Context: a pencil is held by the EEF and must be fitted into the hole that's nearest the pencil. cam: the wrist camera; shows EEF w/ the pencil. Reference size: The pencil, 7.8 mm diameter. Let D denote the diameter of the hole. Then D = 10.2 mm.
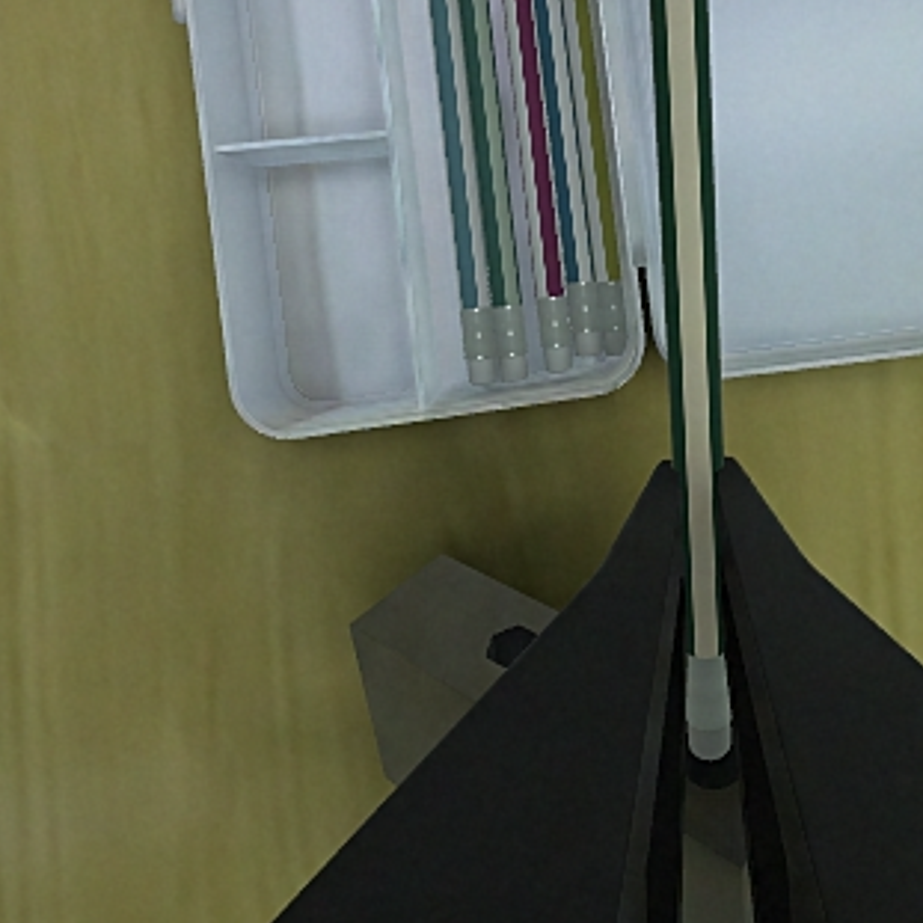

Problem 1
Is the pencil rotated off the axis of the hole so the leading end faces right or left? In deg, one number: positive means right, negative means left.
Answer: -0.5
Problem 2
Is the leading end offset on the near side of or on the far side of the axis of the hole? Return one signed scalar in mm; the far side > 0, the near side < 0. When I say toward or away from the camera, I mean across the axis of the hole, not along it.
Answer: +0.1
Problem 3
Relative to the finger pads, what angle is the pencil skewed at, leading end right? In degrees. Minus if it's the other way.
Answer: -0.1
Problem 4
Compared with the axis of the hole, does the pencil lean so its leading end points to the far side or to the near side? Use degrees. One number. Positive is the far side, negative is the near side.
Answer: -6.7
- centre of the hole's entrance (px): (713, 757)
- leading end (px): (709, 745)
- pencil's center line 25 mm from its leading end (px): (704, 602)
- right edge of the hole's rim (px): (746, 755)
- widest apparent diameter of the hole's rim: 66 px
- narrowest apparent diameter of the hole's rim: 62 px
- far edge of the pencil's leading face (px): (709, 727)
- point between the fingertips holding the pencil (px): (698, 488)
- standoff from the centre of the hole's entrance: 2.4 mm
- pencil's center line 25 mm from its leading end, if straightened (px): (703, 616)
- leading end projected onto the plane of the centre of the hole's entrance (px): (710, 756)
